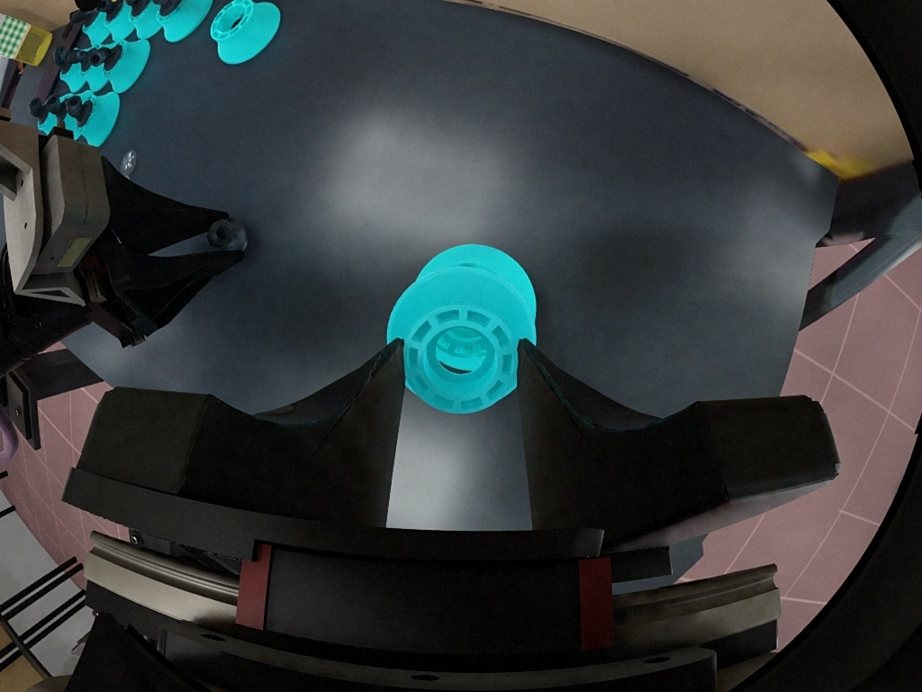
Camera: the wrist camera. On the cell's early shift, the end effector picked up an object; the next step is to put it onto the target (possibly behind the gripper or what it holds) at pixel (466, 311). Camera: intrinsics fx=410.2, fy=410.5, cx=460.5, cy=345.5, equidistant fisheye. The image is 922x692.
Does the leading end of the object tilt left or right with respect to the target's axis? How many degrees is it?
Left, 6°

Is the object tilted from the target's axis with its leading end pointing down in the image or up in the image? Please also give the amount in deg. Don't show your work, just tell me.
Up, 10°

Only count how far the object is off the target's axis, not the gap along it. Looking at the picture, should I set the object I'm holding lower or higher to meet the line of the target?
higher

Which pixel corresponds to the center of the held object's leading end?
(461, 341)

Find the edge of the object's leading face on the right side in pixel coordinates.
(535, 339)

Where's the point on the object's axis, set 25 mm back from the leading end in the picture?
(460, 361)

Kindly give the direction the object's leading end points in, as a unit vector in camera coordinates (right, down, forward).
[0.02, -0.31, 0.95]

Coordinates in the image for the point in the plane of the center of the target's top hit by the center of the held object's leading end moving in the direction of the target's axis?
(463, 338)
